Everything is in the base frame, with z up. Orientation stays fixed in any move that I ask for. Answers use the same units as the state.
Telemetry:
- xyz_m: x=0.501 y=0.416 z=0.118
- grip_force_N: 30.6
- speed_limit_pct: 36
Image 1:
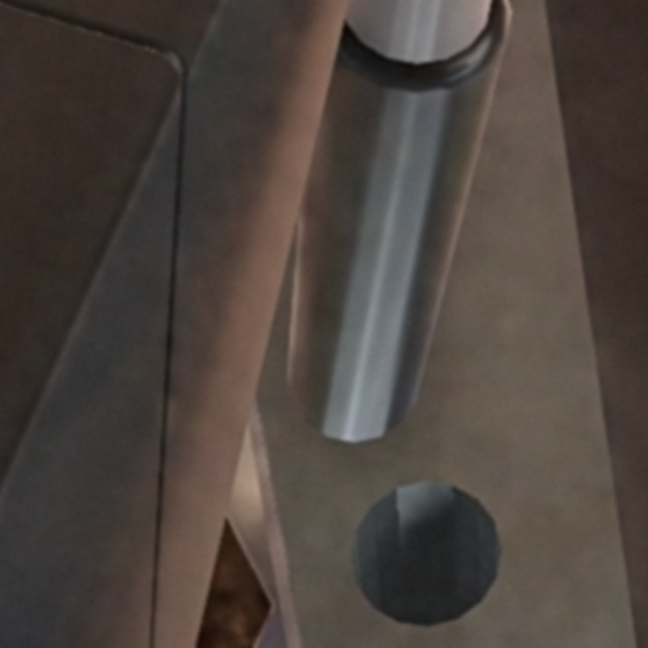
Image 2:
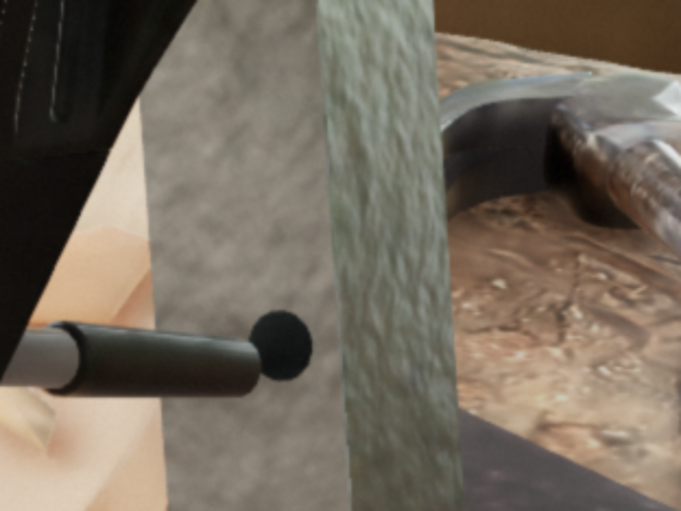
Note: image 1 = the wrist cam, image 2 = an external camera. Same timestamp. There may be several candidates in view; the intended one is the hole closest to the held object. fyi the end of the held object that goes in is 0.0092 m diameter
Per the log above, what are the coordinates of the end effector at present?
x=0.501 y=0.416 z=0.118
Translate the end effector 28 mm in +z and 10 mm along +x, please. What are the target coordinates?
x=0.511 y=0.416 z=0.146
